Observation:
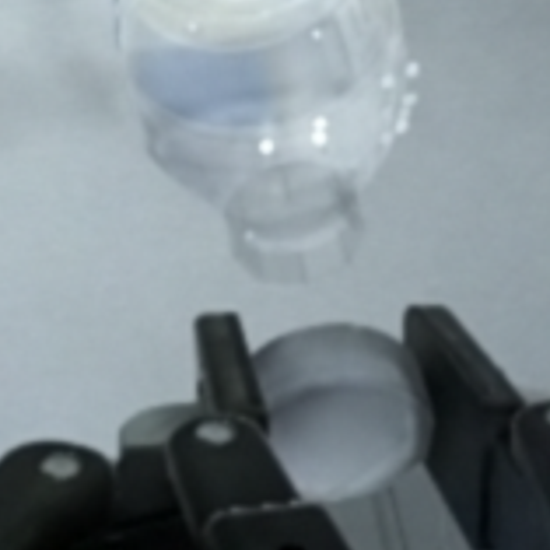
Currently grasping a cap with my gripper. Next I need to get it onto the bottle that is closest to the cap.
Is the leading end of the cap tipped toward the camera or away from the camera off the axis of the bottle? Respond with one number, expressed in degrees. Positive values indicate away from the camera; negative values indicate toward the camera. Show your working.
If it were straight, the cap would be seen about 58° from end-on
It's seen about 51° from end-on
Its tail end leans 58 - 51 = 7° toward the camera, so its leading end points away from the camera
Answer: 7
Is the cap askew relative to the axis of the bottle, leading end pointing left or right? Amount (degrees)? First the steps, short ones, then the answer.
Leading end at (324, 383)
10 mm back along its center line: (336, 435)
If it were straight, that would be at (335, 439)
The difference has a component of 1.3 px right
At about 6.67 px/mm, that's 1.3 / 6.67 = 0.2 mm
Its tail end leans asin(0.2 / 10) = 1° that way, so its leading end points left
Answer: Left, 1°
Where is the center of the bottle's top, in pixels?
(298, 245)
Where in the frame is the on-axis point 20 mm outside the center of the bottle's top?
(316, 334)
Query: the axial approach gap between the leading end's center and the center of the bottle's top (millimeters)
31.3 mm
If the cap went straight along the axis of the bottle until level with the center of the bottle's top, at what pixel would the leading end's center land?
(294, 236)
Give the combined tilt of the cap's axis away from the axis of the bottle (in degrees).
6°
